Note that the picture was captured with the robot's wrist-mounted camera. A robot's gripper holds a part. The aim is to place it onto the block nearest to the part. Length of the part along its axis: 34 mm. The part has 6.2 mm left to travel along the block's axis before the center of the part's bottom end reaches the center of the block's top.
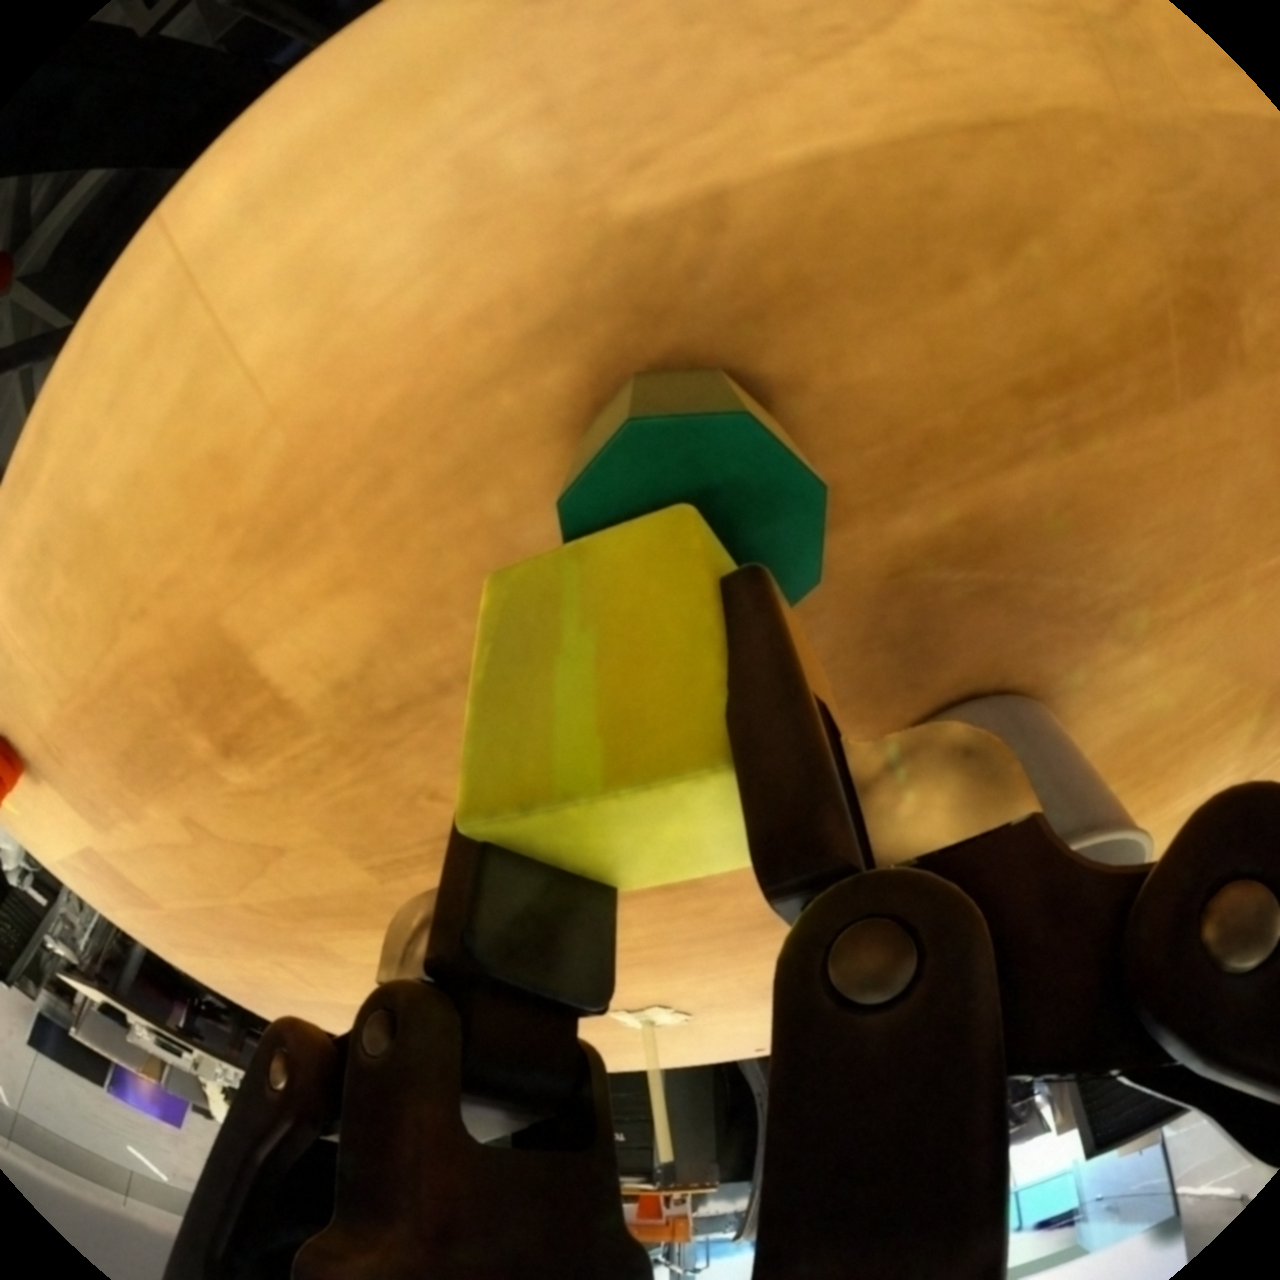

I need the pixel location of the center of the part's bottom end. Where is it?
x=640, y=602
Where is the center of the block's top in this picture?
x=695, y=544
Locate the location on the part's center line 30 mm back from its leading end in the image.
x=663, y=809
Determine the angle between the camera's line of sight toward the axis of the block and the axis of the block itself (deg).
27°
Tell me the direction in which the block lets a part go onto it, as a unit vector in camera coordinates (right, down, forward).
[0.01, -0.59, 0.81]
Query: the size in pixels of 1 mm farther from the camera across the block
6.4
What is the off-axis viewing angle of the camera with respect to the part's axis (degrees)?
46°
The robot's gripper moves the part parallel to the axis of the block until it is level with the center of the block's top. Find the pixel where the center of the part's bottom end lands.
x=641, y=579
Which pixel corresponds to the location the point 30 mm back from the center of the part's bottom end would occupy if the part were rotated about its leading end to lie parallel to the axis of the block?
x=635, y=773
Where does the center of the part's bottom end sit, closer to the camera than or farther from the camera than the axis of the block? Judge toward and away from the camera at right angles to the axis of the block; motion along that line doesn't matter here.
farther
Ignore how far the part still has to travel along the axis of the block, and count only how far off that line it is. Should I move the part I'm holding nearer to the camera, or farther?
I should move it nearer.
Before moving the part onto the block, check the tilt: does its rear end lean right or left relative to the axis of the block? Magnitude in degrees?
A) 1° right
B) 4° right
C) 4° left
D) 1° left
B
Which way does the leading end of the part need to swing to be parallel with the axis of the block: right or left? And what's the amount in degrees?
right, 4°
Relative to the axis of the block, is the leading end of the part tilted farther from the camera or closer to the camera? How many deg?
closer, 14°
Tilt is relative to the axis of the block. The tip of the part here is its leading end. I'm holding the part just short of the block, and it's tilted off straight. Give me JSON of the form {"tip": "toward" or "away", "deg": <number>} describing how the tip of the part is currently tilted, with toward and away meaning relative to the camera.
{"tip": "toward", "deg": 14}
